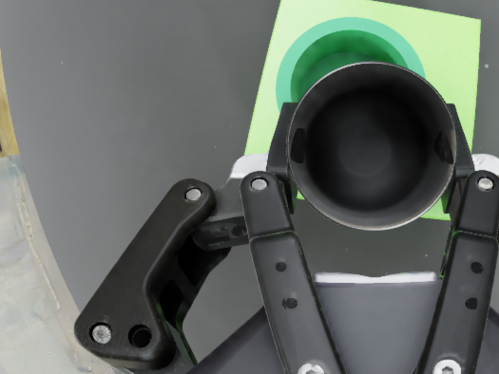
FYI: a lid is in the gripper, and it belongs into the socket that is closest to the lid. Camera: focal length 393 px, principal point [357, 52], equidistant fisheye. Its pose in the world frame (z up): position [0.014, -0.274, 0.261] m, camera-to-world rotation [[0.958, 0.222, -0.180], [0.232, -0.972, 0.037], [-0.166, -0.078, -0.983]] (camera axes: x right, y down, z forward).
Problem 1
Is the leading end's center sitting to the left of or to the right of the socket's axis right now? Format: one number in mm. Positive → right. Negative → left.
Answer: +5.8
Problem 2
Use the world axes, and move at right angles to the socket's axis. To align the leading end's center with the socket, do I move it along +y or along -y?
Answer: +y
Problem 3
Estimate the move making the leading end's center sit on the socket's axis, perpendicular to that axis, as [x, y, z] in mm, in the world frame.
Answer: [-13.6, 26.3, -6.4]
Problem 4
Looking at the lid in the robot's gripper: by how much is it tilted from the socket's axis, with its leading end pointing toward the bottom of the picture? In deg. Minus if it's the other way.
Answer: -3
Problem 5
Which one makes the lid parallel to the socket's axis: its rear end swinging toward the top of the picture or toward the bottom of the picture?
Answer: Up
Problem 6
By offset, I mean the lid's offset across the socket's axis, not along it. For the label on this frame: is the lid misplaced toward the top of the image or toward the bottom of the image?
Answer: Bottom
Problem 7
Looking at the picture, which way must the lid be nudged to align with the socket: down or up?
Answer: Up
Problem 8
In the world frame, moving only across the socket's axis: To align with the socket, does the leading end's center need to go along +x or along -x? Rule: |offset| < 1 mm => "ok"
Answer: -x
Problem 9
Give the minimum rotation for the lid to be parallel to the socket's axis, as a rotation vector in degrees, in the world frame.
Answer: [-3, 0, 1]
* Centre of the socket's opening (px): [351, 86]
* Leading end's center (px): [364, 150]
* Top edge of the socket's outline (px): [351, 29]
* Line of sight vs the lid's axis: 3 degrees
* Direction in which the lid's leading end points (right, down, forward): [-0.03, 0.28, 0.96]
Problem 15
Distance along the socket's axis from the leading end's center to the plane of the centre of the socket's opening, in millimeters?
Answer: Hard to tell when looking along the axis: roughly 0 to 11 mm. A look from the side would help.
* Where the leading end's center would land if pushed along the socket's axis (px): [364, 151]
